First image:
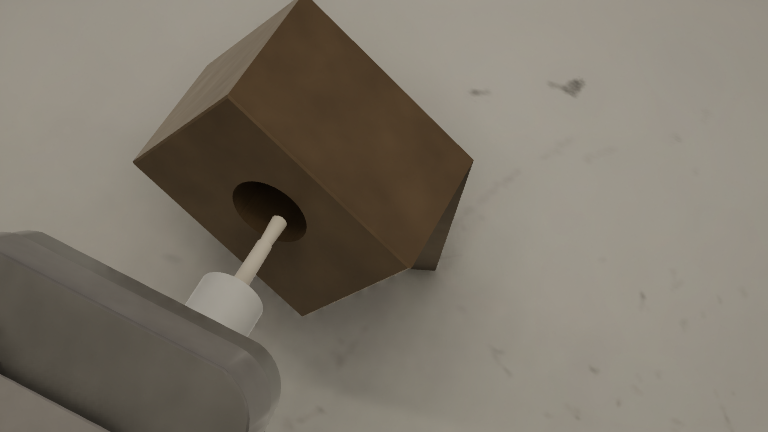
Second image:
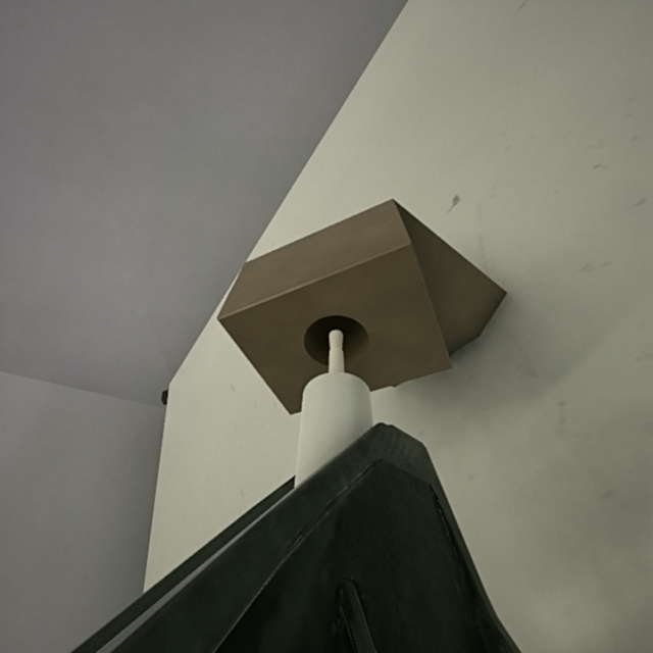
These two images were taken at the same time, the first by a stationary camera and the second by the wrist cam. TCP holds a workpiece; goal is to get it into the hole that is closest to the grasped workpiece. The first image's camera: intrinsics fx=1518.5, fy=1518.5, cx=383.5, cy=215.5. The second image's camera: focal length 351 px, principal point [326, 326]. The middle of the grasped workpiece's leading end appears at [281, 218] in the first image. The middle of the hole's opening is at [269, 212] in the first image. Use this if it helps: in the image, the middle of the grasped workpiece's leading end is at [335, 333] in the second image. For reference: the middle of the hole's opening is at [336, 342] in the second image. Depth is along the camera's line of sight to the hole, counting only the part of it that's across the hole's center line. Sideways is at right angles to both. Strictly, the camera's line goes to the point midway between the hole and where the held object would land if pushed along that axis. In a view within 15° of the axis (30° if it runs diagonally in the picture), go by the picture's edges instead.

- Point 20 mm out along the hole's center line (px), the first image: [228, 272]
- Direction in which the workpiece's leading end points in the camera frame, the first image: [0.40, -0.70, 0.59]
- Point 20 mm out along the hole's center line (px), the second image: [335, 391]
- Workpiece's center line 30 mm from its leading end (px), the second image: [337, 414]
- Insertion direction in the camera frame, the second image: [0.03, -0.58, 0.81]
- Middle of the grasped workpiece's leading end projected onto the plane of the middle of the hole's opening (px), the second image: [336, 328]
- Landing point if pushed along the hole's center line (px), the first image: [285, 211]
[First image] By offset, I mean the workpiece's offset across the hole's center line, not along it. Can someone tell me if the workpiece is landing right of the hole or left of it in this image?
It's landing right of it.
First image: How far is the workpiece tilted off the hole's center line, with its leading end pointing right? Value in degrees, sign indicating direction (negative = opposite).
-1
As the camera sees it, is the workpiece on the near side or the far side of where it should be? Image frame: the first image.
the near side
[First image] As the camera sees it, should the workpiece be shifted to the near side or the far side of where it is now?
the far side
